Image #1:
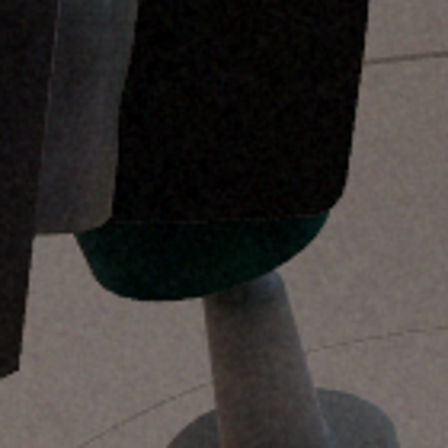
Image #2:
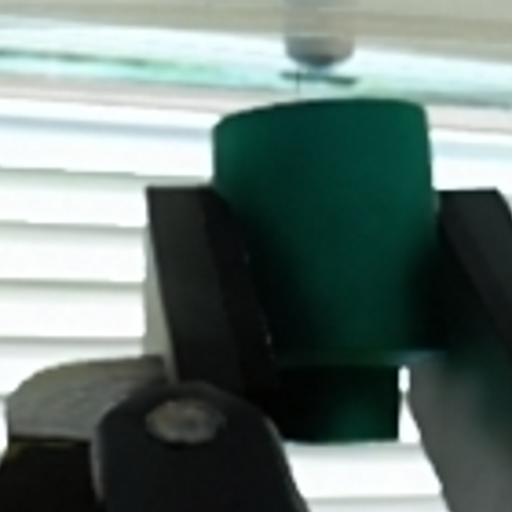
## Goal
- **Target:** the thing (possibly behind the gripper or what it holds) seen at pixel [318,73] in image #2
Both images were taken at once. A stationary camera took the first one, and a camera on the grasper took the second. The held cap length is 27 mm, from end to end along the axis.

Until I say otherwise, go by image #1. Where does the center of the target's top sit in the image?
(239, 269)

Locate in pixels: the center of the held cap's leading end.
(212, 238)

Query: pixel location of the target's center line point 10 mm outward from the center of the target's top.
(214, 149)

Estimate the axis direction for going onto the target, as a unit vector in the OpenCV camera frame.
[0.21, 0.87, 0.44]

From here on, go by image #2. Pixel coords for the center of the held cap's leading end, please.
(317, 114)

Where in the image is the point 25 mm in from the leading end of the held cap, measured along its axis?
(334, 415)

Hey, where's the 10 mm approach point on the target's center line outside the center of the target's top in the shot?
(314, 189)

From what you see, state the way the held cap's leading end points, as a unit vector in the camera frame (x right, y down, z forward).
[0.00, -0.96, 0.27]

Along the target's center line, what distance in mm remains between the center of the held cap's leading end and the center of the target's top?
3.6 mm

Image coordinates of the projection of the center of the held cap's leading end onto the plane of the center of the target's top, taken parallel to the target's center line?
(318, 71)

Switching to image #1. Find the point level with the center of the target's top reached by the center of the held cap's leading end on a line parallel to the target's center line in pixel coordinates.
(221, 281)

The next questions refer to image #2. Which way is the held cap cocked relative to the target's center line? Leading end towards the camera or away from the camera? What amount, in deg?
away, 8°

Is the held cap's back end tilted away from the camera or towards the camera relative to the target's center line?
towards

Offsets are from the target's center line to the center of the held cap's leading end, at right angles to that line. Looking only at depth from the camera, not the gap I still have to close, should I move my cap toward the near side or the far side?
Toward the far side.

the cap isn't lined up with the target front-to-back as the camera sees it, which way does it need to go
back, away from the camera

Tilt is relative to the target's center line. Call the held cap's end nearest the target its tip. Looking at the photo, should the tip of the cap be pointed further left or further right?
It should be pointed further right.
